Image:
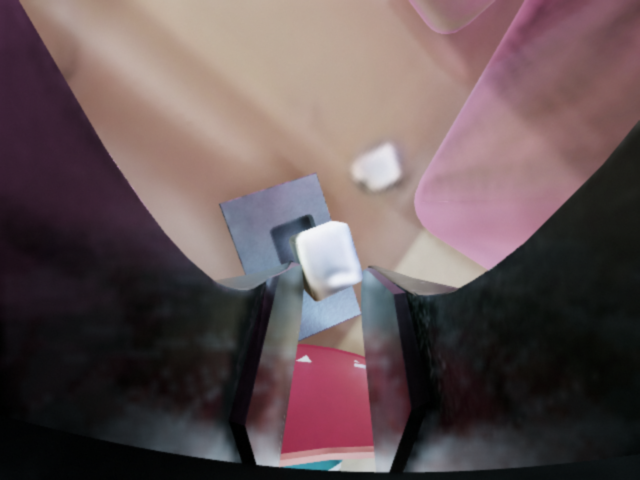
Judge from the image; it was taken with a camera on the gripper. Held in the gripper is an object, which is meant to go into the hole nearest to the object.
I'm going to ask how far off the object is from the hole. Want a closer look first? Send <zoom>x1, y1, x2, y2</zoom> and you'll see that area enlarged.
<zoom>260, 210, 380, 330</zoom>
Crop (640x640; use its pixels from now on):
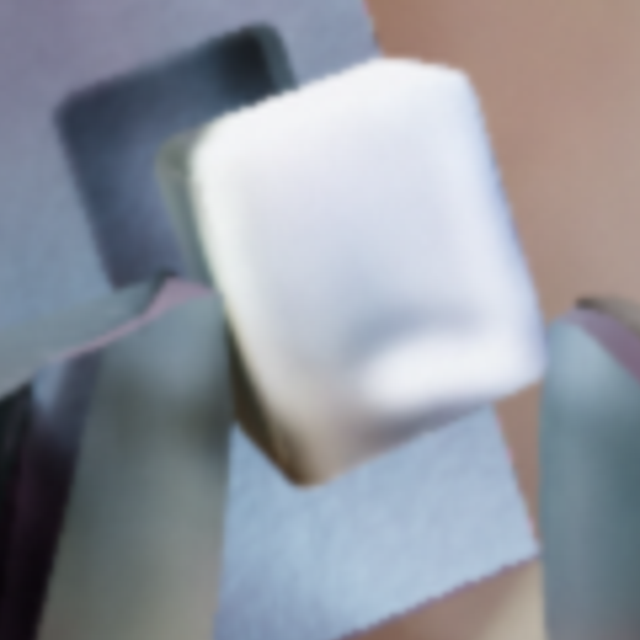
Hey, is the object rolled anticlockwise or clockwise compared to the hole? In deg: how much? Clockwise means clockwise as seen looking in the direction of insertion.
clockwise, 0.8°
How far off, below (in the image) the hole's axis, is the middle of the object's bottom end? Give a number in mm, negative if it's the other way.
1.7
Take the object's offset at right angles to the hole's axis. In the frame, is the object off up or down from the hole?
down
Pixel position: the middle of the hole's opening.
(206, 190)
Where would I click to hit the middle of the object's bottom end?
(322, 247)
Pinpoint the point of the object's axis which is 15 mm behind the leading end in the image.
(382, 278)
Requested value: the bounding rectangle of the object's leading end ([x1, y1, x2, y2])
[142, 51, 492, 443]
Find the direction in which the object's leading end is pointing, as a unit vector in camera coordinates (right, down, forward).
[-0.25, -0.08, 0.97]
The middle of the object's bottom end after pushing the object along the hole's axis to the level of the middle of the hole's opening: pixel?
(246, 209)
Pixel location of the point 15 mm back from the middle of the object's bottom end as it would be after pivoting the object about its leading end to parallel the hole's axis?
(384, 277)
